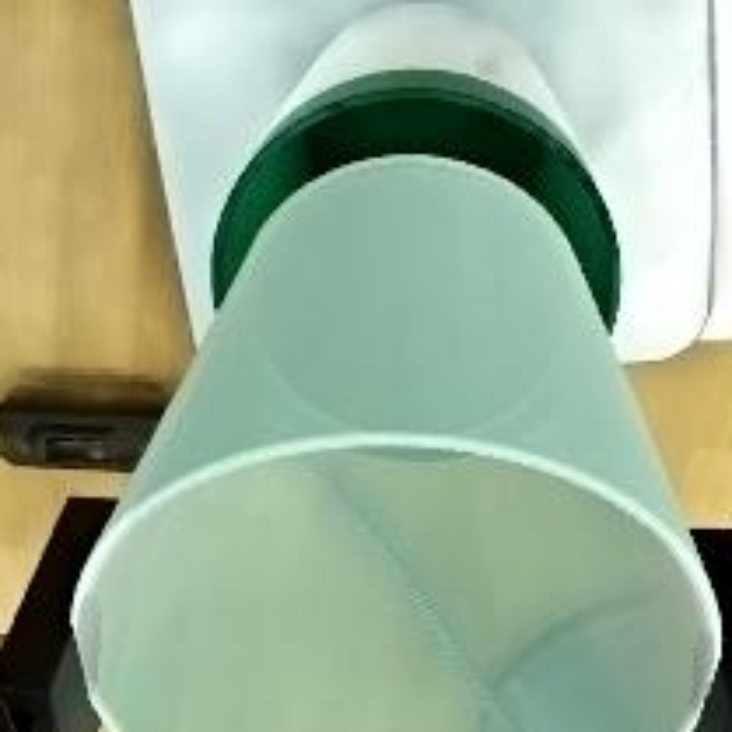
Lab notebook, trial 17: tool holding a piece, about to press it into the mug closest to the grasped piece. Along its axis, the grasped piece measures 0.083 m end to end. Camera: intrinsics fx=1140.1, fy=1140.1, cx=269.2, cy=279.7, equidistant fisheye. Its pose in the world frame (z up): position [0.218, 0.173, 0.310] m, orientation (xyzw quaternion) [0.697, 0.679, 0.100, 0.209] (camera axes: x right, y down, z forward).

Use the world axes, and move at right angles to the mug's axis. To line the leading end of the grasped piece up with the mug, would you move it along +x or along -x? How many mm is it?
1.0 mm +x

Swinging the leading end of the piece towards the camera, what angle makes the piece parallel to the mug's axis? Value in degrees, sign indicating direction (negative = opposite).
-6.0

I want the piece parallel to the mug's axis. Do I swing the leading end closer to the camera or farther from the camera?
Farther

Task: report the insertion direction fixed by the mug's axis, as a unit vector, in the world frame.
[0.00, 0.00, -1.00]

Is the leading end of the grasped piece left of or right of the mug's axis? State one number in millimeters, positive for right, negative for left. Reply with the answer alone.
-0.4

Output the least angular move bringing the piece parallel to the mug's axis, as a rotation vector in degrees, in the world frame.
[1, -6, 0]

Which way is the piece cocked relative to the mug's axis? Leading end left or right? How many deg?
1.0° left

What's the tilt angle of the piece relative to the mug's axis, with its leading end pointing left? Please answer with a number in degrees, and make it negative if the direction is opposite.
1.0

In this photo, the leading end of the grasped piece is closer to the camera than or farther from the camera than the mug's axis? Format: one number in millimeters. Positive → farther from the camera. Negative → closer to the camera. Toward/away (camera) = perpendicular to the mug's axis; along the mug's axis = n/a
-1.0

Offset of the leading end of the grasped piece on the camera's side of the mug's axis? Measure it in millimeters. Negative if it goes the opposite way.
1.0
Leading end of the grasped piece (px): (411, 305)
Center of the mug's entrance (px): (415, 290)
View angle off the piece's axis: 32.6°
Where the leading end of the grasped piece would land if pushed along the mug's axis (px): (413, 285)
